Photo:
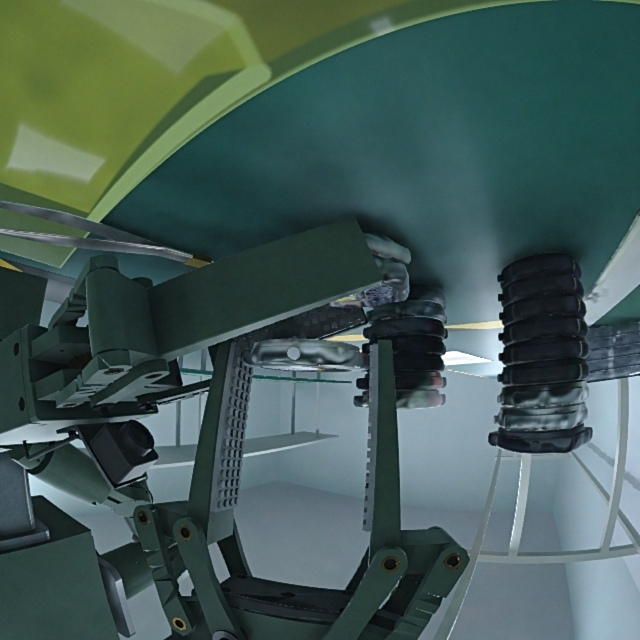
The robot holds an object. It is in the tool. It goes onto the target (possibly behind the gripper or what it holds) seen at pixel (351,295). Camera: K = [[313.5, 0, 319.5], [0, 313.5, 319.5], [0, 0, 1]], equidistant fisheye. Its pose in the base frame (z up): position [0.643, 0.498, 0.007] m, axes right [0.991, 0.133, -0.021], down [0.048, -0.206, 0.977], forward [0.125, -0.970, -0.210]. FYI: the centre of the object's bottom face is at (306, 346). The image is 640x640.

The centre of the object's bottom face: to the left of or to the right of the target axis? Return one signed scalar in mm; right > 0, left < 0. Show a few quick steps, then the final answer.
Leading end at (306, 346), target at (351, 295)
Gap along the axis ≈ 20.4 mm
Pushed straight on, it lands at (308, 297)
Its miss has a component of 43.5 px left
Scale that way ≈ 2.42 px/mm
Offset = 43.5 / 2.42 = 18.0 mm
=> -18.0

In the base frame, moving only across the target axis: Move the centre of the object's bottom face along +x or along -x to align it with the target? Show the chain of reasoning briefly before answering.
Move right ≈ 17.9 mm, along [0.99, 0.16, 0.00]
Move to the far side ≈ -4.1 mm, along [0.16, -0.99, 0.00]
x: 17.9 × 0.99 + -4.1 × 0.16 = 17.1 mm
=> +x

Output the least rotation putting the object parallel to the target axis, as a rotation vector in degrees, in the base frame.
[0, 1, 0]

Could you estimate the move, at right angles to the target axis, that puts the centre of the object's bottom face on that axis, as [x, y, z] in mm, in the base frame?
[17.1, 6.9, 0.0]
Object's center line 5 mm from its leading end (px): (306, 358)
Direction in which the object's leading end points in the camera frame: [0.03, -0.98, 0.21]
